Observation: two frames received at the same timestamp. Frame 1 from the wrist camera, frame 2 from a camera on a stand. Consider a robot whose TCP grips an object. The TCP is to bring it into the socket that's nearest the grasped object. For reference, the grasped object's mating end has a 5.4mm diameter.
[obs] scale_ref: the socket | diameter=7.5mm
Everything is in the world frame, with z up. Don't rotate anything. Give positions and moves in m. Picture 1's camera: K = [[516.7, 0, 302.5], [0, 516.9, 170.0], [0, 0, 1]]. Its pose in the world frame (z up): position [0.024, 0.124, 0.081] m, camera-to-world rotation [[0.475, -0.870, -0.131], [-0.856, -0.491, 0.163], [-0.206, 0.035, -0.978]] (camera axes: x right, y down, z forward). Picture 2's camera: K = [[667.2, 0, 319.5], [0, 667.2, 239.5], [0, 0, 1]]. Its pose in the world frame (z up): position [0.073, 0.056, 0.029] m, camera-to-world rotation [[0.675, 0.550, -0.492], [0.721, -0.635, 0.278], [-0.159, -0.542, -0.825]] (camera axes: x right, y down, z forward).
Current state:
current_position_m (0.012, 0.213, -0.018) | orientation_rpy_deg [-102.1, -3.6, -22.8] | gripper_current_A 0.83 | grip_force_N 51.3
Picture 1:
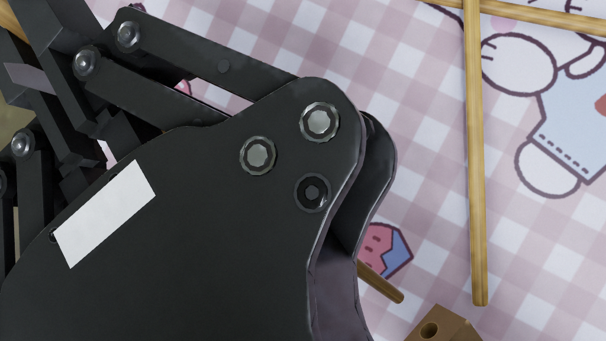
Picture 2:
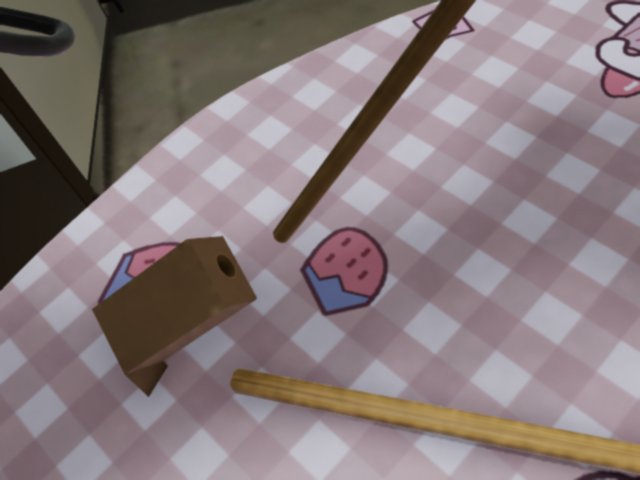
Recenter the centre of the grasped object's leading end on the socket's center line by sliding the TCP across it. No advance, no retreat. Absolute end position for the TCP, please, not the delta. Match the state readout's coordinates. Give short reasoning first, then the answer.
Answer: Now at (0.012, 0.213, -0.018)
Move by (0.001, -0.004, 0.006)
x: 0.012 + 0.001 = 0.013
y: 0.213 - 0.004 = 0.209
z: -0.018 + 0.006 = -0.012
So: (0.013, 0.209, -0.012)
